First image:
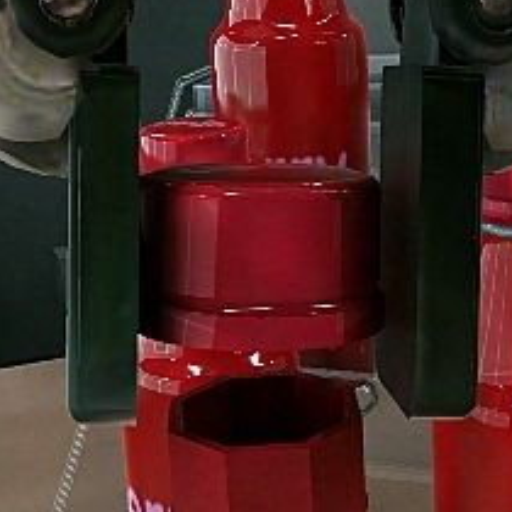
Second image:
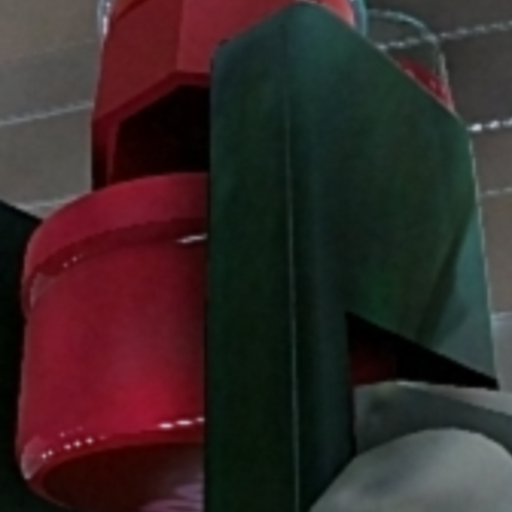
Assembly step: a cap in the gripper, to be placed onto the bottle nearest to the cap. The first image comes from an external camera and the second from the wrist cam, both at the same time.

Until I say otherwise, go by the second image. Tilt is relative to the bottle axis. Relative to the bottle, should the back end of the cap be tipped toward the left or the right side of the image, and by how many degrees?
Toward the left side, 2 degrees

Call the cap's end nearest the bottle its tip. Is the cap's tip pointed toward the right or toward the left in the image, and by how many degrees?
Toward the left, 2°

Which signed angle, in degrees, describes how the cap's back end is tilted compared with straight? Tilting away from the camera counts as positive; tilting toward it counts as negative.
+9°
